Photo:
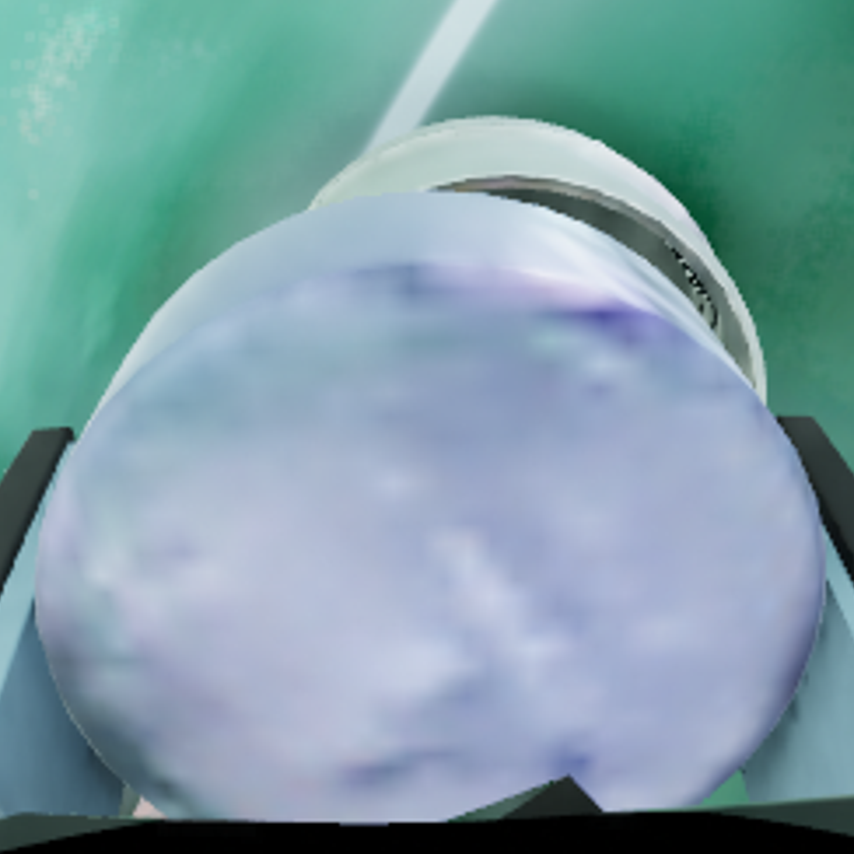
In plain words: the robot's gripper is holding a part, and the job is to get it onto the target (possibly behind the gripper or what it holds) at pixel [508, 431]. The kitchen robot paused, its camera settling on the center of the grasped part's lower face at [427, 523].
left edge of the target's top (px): [243, 456]
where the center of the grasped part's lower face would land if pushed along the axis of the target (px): [427, 442]
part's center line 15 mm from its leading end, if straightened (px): [427, 618]

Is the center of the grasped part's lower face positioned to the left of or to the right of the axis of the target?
left
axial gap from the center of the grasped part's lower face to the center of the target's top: 18 mm

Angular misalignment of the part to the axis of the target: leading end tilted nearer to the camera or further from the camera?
nearer

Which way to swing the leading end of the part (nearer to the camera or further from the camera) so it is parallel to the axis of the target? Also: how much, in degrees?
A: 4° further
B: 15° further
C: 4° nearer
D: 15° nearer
A
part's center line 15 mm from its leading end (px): [432, 629]
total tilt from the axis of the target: 5°
